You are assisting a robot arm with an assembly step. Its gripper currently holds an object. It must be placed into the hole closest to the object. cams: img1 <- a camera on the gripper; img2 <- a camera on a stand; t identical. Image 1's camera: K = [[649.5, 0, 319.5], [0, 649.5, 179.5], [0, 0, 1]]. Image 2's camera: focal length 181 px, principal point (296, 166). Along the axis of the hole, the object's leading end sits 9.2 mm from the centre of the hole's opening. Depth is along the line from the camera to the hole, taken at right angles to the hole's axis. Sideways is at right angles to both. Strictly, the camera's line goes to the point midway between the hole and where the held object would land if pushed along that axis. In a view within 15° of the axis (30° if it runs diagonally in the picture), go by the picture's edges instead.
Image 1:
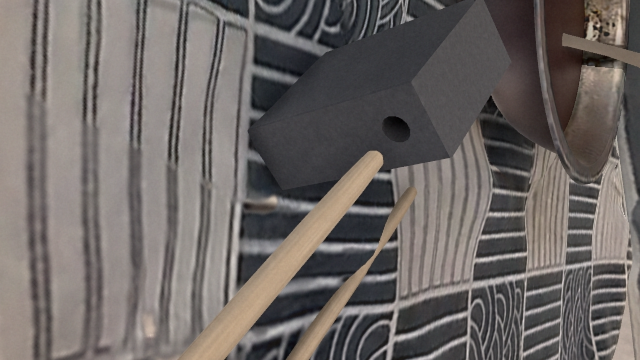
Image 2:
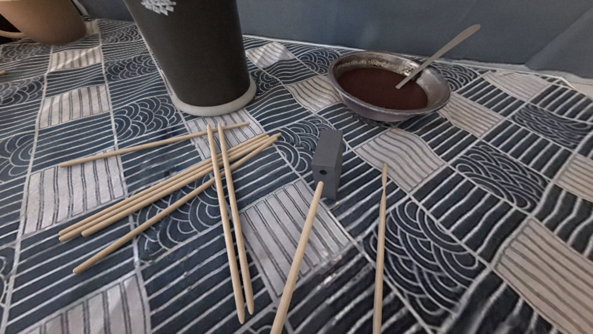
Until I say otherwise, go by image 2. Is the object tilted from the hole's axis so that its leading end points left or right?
Right
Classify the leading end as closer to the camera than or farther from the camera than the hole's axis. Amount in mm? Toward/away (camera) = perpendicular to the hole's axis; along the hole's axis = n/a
Farther, 0.2 mm
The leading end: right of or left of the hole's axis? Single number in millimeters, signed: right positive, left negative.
0.5
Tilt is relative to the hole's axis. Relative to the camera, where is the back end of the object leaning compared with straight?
Away from the camera
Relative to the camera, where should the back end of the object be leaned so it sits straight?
Toward the camera
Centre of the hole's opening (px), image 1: (395, 129)
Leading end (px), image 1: (376, 156)
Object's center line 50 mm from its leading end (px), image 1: (223, 333)
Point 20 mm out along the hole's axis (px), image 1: (352, 186)
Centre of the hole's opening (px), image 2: (323, 172)
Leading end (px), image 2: (321, 182)
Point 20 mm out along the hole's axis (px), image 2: (317, 193)
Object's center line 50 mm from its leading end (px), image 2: (301, 248)
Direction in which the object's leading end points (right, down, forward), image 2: [0.32, -0.78, 0.53]
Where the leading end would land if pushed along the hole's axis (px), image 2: (323, 172)
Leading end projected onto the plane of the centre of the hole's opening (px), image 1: (395, 131)
